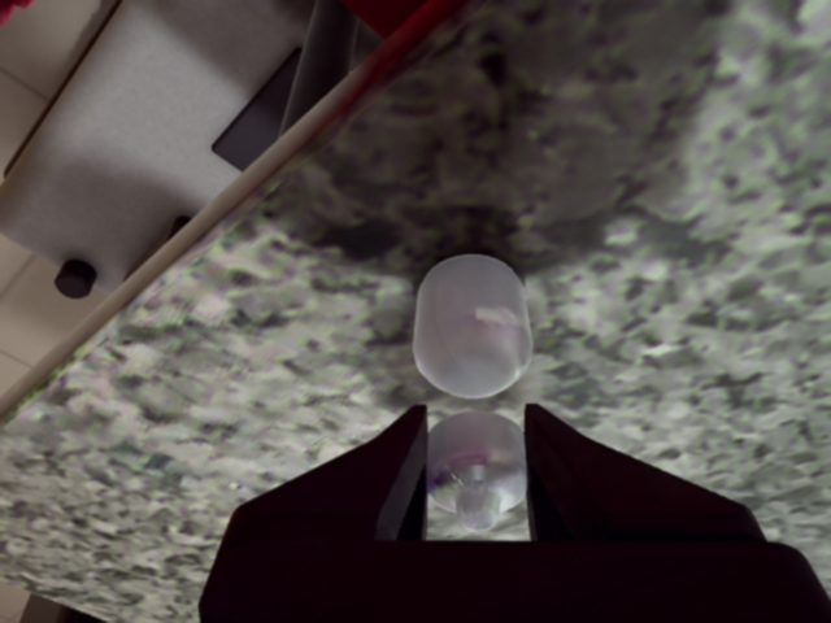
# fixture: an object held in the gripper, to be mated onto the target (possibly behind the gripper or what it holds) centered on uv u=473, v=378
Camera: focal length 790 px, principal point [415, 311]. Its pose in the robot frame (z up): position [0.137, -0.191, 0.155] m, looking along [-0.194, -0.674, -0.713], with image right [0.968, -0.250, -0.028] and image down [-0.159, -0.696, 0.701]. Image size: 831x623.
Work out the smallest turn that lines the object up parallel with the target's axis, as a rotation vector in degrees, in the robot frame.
[1, 0, 0]
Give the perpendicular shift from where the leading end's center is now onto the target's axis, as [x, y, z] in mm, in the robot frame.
[0.3, 1.6, 0.0]
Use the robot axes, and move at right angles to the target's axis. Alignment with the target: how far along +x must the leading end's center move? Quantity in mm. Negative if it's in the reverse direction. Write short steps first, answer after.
Move right ≈ 0.0 mm, along [0.98, -0.18, 0.00]
Move to the far side ≈ -1.7 mm, along [-0.18, -0.98, 0.00]
x: 0.0 × 0.98 + -1.7 × -0.18 = 0.3 mm
Answer: +0.3
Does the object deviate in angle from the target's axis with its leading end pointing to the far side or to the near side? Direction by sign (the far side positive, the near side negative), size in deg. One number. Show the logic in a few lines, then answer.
If it were straight, the object would be seen about 54° from end-on
It's seen about 53° from end-on
Its rear end leans 54 - 53 = 1° to the near side, so its leading end points to the far side
Answer: +1
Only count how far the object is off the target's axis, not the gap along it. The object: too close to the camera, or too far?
Too far
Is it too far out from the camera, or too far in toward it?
Too far out from the camera, 1.7 mm.
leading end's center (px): [475, 440]
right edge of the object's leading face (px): [526, 439]
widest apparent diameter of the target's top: 71 px
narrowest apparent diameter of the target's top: 46 px
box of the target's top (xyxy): [438, 354, 509, 400]
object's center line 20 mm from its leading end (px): [478, 518]
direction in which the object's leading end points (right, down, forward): [0.03, -0.69, 0.72]
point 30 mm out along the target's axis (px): [477, 485]
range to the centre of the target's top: 19.1 cm
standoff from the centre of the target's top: 17.2 mm
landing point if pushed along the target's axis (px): [473, 382]
